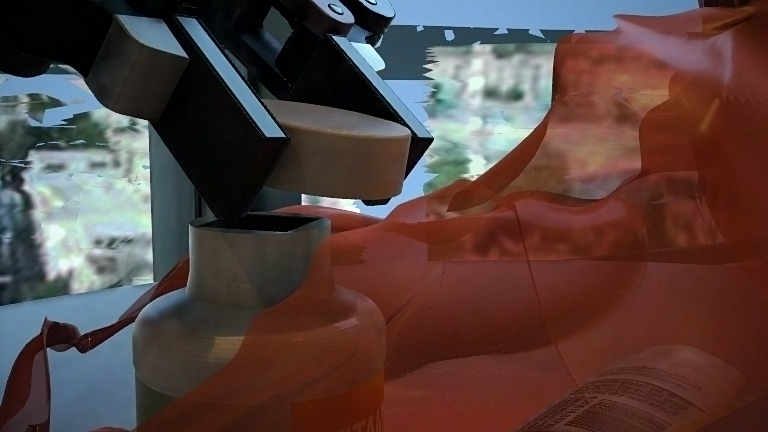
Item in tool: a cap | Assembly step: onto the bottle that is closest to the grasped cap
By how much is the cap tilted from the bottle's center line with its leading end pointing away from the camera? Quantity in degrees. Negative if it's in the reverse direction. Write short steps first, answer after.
If it were straight, the cap would be seen about 84° from end-on
It's seen about 79° from end-on
Its tail end leans 84 - 79 = 5° closer to the camera, so its leading end points farther from the camera
=> 5

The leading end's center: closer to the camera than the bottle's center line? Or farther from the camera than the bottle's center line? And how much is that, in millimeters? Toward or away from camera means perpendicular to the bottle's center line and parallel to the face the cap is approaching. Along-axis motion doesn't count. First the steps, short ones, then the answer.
Leading end at [310, 175], bottle at [260, 221]
Gap along the axis ≈ 11.0 mm
Pushed straight on, it lands at [310, 226]
Its miss has a component of 5.2 px closer to the camera
Scale that way ≈ 0.74 px/mm
Offset = 5.2 / 0.74 = 7.0 mm
=> closer, 7.0 mm

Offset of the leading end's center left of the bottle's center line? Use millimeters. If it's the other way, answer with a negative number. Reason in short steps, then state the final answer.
Leading end at [310, 175], bottle at [260, 221]
Gap along the axis ≈ 11.0 mm
Pushed straight on, it lands at [310, 226]
Its miss has a component of 49.6 px right
Scale that way ≈ 4.65 px/mm
Offset = 49.6 / 4.65 = 10.7 mm
=> -10.7

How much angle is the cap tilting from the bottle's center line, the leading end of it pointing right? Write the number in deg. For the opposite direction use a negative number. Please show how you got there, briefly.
Leading end at [310, 175]
10 mm back along its center line: [317, 129]
If it were straight, that would be at [310, 128]
The difference has a component of 6.8 px right
At about 4.79 px/mm, that's 6.8 / 4.79 = 1.4 mm
Its tail end leans asin(1.4 / 10) = 8° that way, so its leading end points left
=> -8
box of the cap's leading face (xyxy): [217, 155, 401, 199]
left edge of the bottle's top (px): [188, 222]
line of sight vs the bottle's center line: 81°
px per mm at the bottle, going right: 4.6
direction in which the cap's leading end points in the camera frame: [-0.16, 0.96, 0.22]
